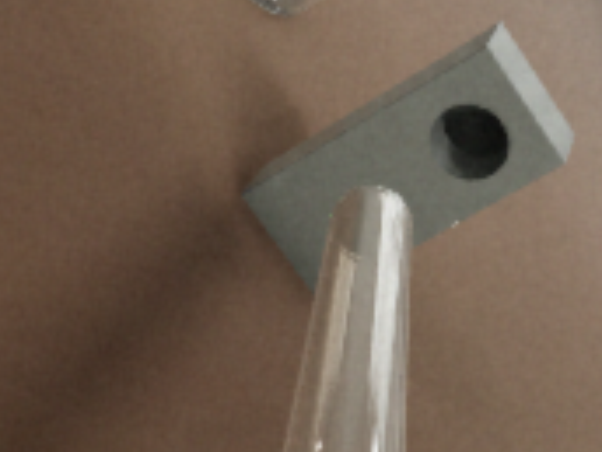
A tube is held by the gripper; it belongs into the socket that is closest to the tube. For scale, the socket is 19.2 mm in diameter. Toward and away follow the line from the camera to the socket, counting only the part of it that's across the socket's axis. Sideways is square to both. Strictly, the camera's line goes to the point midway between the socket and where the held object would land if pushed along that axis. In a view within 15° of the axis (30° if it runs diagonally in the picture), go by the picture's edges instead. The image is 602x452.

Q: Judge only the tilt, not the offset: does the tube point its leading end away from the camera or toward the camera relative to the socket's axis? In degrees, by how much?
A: 9.9° away
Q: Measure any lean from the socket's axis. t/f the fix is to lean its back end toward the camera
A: false
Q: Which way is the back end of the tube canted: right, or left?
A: It's canted right.
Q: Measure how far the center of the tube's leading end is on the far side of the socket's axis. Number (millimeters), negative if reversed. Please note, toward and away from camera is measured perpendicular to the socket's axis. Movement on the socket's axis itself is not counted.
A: +14.7
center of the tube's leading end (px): (370,223)
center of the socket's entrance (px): (469,142)
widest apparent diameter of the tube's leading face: 82 px
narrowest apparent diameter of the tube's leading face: 77 px
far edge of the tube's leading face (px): (353,258)
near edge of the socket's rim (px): (487,109)
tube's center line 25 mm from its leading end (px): (366,263)
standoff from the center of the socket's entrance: 32.2 mm
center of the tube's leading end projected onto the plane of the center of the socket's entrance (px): (402,170)
